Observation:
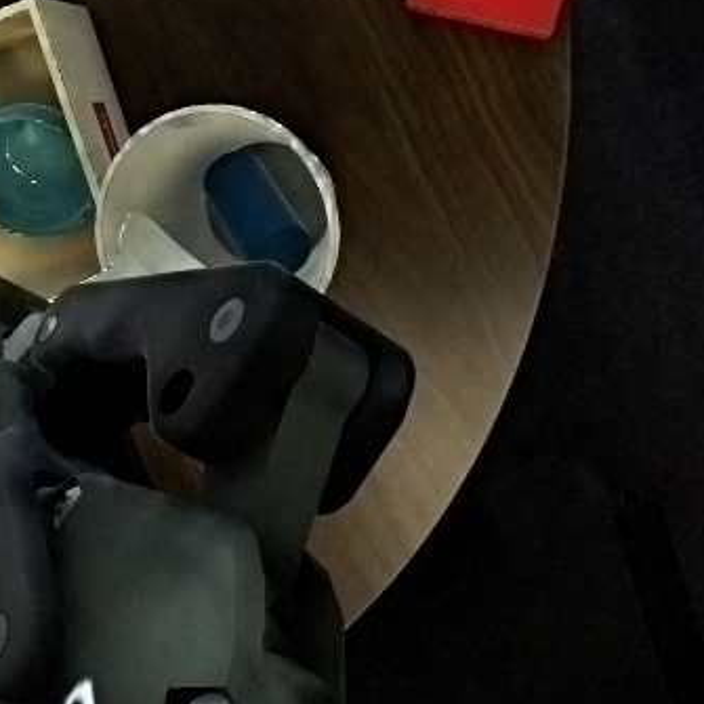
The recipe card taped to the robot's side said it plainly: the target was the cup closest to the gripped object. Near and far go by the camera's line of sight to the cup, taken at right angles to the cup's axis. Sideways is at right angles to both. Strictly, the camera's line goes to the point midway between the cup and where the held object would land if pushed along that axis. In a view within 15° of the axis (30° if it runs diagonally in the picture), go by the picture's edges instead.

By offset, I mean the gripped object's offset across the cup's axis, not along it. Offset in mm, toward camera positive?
-4.3 mm
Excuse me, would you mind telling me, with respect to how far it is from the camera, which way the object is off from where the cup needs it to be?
Too far from the camera
